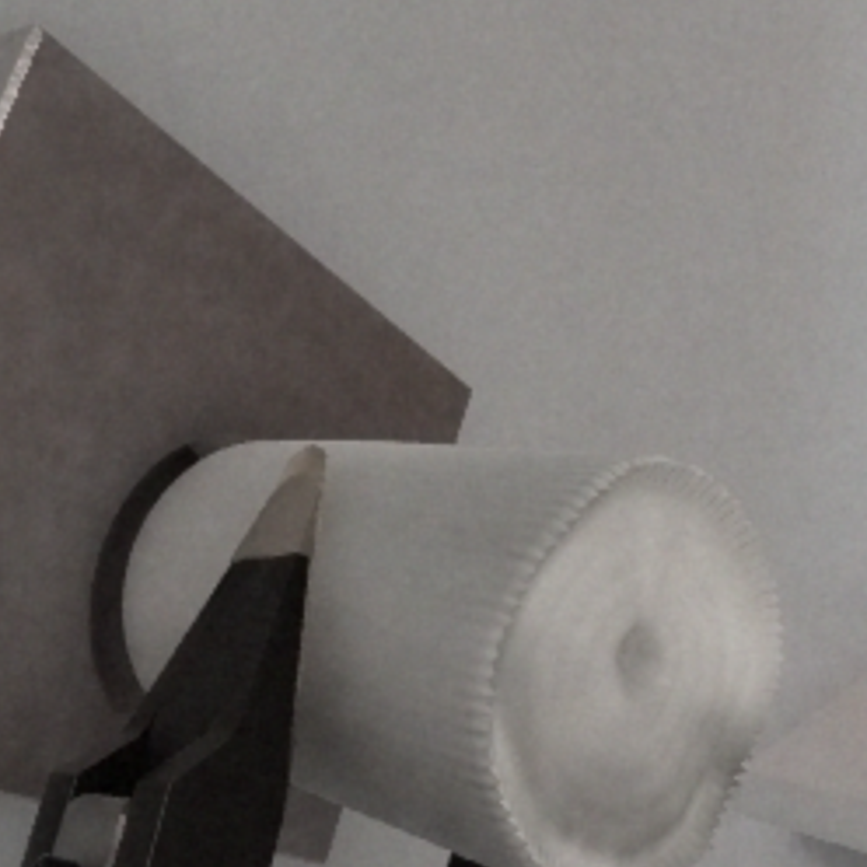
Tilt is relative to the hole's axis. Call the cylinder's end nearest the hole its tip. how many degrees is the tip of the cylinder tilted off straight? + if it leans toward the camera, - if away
-13°
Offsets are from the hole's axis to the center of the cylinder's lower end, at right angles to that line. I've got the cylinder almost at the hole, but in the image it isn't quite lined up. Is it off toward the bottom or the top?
top
